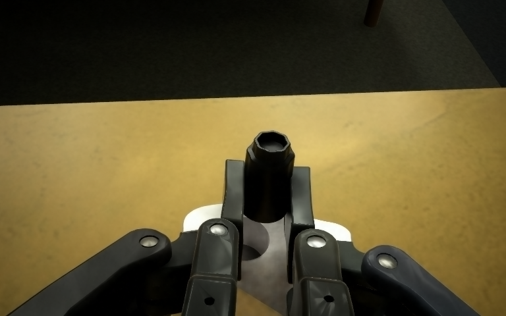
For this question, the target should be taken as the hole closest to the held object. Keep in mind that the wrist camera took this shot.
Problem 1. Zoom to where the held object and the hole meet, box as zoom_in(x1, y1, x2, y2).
zoom_in(140, 80, 350, 290)
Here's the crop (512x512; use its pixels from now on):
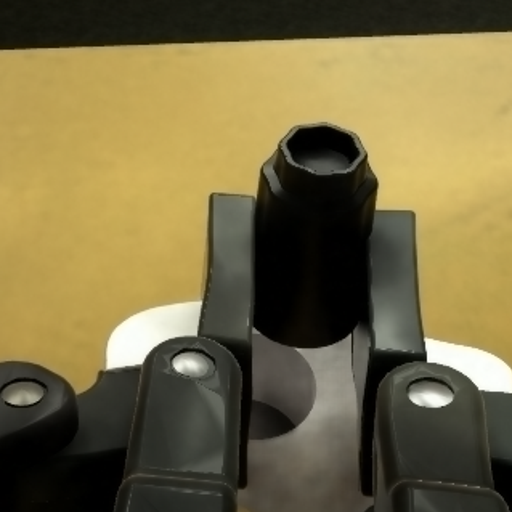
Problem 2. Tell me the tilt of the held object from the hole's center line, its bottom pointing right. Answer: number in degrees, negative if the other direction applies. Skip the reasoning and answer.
1
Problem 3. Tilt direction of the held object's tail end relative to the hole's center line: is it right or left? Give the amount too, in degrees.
Left, 1°
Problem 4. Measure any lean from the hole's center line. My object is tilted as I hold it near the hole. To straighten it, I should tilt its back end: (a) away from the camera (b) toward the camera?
b
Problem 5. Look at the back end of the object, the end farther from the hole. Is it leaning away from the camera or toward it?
Away
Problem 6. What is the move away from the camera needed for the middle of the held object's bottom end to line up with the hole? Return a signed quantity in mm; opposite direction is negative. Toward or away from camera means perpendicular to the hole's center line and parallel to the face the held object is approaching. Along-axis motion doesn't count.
-4.0
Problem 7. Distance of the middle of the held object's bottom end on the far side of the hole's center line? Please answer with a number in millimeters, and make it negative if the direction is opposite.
4.0
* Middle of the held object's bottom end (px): [302, 306]
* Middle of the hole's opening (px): [252, 384]
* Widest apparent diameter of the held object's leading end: 118 px
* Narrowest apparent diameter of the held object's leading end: 83 px
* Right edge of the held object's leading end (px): [360, 314]
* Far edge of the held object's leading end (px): [307, 266]
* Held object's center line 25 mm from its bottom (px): [319, 172]
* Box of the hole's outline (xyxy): [187, 333, 316, 439]
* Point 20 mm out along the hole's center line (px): [263, 301]
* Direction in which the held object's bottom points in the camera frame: [-0.08, 0.76, 0.65]
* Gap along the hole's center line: 15.2 mm
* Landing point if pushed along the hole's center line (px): [291, 369]
